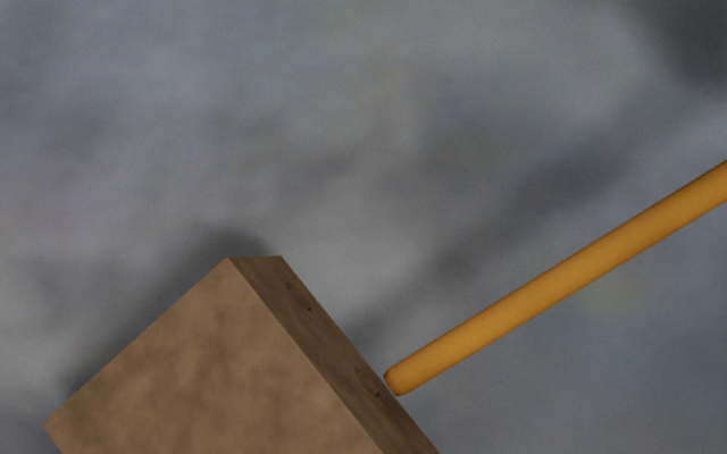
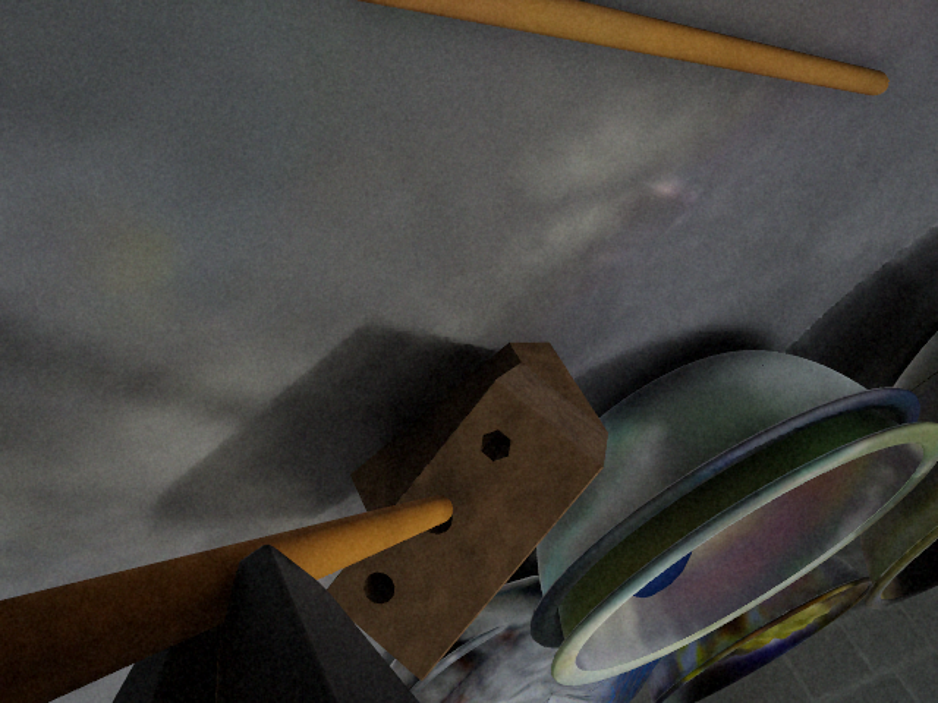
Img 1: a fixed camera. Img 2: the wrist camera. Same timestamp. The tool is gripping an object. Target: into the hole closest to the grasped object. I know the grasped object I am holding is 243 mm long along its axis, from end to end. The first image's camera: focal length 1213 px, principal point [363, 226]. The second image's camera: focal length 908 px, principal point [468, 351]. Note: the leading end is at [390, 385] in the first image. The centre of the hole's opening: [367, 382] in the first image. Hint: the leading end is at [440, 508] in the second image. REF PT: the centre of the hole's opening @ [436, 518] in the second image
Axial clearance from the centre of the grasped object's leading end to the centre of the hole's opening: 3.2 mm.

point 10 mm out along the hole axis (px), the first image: [403, 351]
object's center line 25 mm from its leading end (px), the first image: [494, 322]
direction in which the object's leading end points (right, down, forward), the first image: [-0.84, 0.53, 0.12]
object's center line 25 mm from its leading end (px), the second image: [418, 516]
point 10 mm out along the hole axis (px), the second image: [427, 528]
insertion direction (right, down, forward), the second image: [0.17, -0.07, 0.98]
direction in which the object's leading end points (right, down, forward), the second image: [0.16, 0.11, 0.98]
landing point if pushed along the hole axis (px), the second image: [443, 505]
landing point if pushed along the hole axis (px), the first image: [378, 395]

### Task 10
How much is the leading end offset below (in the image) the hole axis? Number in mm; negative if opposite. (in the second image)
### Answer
-3.2

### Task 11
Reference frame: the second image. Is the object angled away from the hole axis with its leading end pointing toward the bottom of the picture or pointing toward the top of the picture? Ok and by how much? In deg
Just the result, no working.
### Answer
down, 10 degrees

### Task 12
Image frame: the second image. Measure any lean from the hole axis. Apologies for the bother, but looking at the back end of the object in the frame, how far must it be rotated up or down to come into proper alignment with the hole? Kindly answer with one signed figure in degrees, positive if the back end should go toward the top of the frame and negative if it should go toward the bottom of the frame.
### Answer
-10°

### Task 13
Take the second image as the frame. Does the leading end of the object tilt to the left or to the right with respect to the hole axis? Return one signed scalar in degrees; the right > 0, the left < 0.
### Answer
-1

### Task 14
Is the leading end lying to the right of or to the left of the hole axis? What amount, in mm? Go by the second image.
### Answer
right, 1.7 mm

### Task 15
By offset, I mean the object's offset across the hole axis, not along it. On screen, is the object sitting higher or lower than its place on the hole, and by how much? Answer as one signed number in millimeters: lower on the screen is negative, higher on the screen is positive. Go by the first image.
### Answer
-3.6 mm

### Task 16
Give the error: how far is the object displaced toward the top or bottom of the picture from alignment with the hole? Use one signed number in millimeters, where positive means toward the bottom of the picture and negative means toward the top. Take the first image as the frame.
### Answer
+3.6 mm

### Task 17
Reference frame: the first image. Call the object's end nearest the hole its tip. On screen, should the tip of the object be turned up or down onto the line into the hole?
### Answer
down

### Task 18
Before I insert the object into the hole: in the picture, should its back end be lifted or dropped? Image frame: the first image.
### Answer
Lifted
